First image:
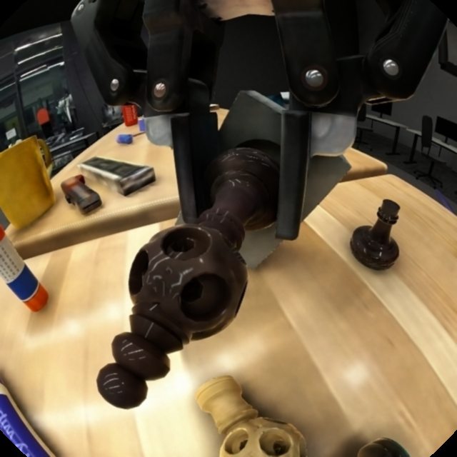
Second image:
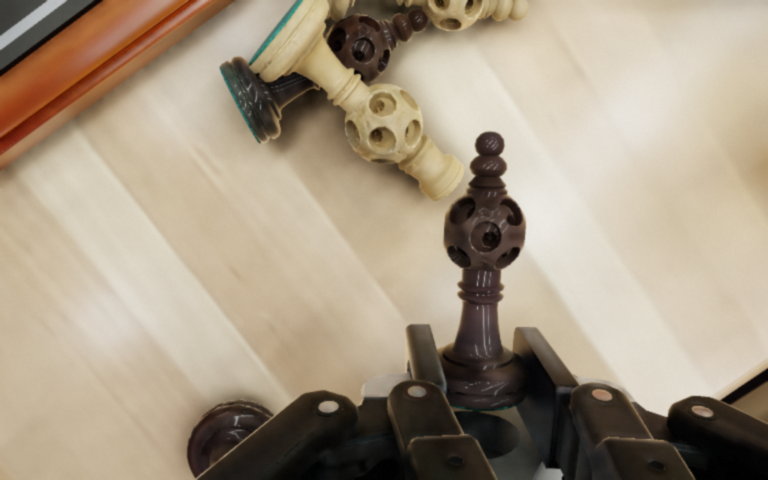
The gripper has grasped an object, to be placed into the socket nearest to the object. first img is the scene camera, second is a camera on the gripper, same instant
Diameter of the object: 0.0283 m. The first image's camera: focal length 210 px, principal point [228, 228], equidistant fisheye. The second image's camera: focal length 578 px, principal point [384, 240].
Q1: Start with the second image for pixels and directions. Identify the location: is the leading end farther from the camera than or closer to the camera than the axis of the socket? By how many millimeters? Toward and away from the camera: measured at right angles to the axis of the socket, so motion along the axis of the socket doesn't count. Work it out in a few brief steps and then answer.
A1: The second image: leading end at [475, 388], socket at [465, 433]
The first image: leading end at [247, 186], socket at [260, 174]
Let g be the gap along the axis, d the offset away from the second image's camera, and s the offset to the right in the second image
s ≈ 2.9 mm
In the second image it looks 11.7 mm out along the axis: 0.9 g + 0.44 d = 11.7
In the first image it looks 5.3 mm out along the axis: 0.4 g + 0.91 d + 0.12 s = 5.3
Solving: g = 13.2 mm, d = -0.3 mm
Final answer: closer, 0.3 mm
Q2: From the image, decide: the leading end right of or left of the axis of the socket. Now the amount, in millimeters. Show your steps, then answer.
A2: Leading end at [475, 388], socket at [465, 433]
Gap along the axis ≈ 13.2 mm
Pushed straight in, it lands at [476, 434]
Its miss has a component of 10.6 px right
Scale that way ≈ 3.66 px/mm
Offset = 10.6 / 3.66 = 2.9 mm
Final answer: right, 2.9 mm
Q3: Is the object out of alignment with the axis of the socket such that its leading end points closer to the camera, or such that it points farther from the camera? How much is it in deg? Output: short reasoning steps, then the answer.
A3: If it were straight, the object would be seen about 68° from end-on
It's seen about 66° from end-on
Its back end leans 68 - 66 = 2° closer to the camera, so its leading end points farther from the camera
Final answer: farther, 2°
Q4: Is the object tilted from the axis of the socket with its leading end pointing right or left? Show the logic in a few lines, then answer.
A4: Leading end at [475, 388]
50 mm back along its center line: [483, 206]
If it were straight, that would be at [472, 205]
The difference has a component of 10.8 px right
At about 3.9 px/mm, that's 10.8 / 3.9 = 2.8 mm
Its back end leans asin(2.8 / 50) = 3° that way, so its leading end points left
Final answer: left
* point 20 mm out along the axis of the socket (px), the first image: [252, 198]
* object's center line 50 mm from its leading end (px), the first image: [175, 309]
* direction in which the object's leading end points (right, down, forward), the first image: [0.31, -0.56, 0.77]
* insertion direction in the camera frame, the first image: [0.26, -0.60, 0.76]
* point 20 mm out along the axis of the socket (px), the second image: [464, 364]
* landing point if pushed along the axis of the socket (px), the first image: [253, 172]
